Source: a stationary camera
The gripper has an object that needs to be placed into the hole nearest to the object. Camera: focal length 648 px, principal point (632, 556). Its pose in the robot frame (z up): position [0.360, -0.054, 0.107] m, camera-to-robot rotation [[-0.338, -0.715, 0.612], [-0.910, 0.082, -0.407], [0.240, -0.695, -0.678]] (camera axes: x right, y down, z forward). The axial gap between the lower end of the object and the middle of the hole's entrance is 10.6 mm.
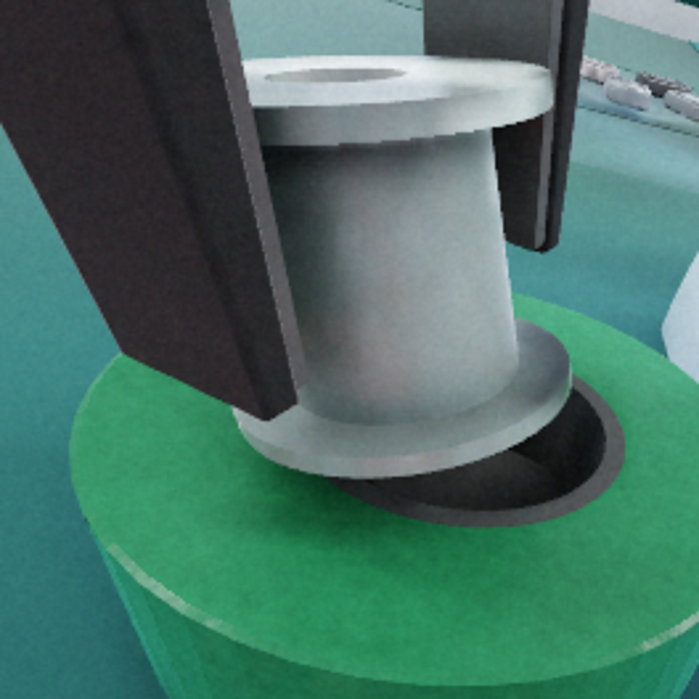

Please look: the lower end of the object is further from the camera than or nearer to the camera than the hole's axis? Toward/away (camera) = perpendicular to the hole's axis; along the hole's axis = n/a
nearer
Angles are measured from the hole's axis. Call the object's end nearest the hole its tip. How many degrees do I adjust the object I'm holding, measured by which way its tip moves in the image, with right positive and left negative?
-13°
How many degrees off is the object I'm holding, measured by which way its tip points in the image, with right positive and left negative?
13°
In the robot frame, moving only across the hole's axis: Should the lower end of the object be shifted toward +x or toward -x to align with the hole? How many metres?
0.0074 m +x
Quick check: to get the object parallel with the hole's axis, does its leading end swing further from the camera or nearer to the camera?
further
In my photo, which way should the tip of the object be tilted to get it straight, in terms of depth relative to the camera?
Away from the camera
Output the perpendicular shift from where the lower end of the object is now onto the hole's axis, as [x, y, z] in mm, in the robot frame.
[7.4, -10.8, 0.0]
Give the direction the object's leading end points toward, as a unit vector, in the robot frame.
[-0.12, -0.21, -0.97]
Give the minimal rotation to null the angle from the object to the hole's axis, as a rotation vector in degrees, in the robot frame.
[12, -7, 0]
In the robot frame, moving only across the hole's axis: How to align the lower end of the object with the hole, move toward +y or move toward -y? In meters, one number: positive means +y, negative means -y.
-0.0108
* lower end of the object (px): (413, 387)
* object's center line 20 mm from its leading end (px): (380, 252)
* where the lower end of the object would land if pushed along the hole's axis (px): (412, 441)
